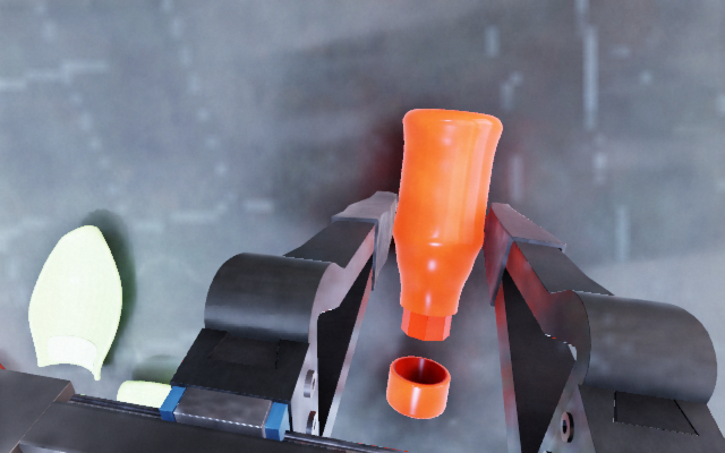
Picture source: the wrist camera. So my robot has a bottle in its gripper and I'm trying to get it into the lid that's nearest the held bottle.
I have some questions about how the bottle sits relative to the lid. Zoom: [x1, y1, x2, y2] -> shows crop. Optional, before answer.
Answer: [240, 150, 540, 450]
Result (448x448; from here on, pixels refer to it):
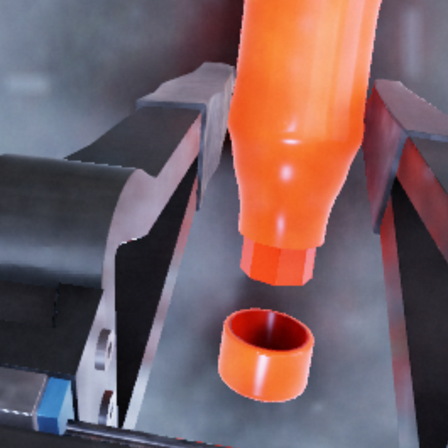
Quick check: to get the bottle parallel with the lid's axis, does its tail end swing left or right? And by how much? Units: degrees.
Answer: right, 1.2°
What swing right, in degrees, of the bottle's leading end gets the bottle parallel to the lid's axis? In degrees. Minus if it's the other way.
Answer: -1.2
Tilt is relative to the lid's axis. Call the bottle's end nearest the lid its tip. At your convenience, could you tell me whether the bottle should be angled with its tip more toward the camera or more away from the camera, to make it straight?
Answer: Away
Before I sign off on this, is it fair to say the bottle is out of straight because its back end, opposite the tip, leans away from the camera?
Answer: Yes
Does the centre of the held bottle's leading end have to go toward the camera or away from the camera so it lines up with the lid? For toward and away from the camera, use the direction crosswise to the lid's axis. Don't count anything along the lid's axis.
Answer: toward
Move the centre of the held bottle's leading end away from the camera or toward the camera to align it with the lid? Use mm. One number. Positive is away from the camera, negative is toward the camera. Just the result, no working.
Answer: -2.1
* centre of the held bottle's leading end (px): (275, 272)
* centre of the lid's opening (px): (268, 329)
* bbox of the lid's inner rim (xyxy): [231, 311, 307, 350]
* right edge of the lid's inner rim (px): (307, 337)
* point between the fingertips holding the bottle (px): (297, 95)
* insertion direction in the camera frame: [-0.12, 0.97, 0.20]
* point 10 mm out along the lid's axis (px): (275, 288)
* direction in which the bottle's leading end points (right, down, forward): [-0.10, 0.98, 0.17]
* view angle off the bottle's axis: 68.7°
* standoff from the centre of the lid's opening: 12.9 mm
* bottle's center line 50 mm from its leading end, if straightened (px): (309, 51)
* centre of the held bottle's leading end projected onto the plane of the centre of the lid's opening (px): (267, 324)
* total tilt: 2.2°
